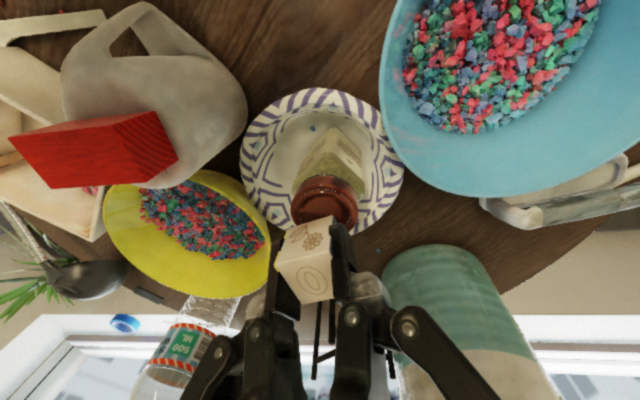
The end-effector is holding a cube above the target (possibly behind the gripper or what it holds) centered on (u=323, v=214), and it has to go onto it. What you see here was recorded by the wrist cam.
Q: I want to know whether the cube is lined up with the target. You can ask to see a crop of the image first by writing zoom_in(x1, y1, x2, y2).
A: zoom_in(240, 150, 390, 300)
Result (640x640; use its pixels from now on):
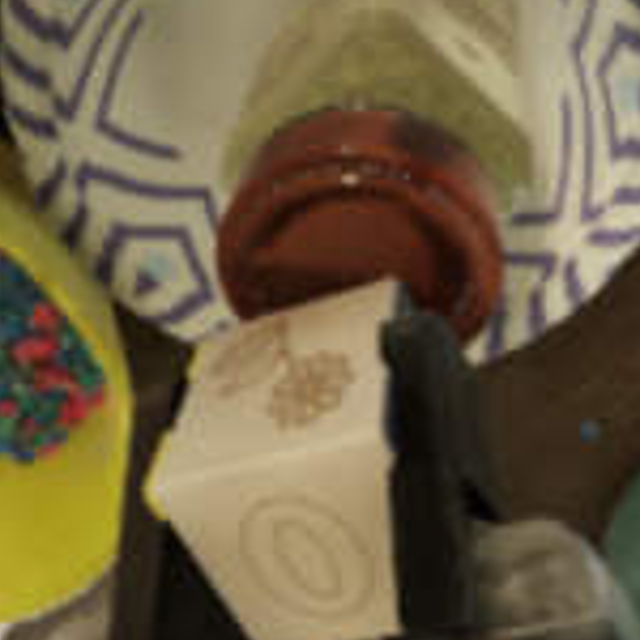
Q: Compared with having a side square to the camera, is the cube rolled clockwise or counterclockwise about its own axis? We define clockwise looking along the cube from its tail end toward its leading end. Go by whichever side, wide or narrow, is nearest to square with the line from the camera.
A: counterclockwise
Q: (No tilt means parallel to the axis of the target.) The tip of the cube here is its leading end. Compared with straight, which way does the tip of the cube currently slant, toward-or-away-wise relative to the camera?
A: Away from the camera
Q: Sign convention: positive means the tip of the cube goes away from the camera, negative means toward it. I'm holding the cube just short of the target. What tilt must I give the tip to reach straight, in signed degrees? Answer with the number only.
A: -4
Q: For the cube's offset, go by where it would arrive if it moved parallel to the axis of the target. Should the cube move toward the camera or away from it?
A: toward
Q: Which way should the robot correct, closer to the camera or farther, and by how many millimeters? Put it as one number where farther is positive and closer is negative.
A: -6.5 mm
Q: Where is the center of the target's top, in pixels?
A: (357, 275)
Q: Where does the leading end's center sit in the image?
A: (341, 388)
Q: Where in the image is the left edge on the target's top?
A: (212, 254)
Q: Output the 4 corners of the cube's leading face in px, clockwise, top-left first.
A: (199, 333), (399, 272), (478, 441), (291, 488)
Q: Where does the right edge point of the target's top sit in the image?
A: (503, 296)
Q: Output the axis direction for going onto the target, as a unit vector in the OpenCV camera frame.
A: [0.10, -0.55, 0.83]
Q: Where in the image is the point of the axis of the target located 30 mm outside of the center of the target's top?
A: (336, 419)
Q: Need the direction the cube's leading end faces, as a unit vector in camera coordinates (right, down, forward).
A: [0.11, -0.49, 0.87]
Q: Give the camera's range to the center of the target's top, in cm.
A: 14.9 cm
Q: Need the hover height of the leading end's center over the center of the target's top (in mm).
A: 17.7
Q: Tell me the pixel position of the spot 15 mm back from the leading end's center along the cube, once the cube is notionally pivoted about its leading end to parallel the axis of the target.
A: (329, 471)
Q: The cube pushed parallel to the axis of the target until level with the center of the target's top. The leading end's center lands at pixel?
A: (352, 308)
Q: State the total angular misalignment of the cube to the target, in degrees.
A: 4
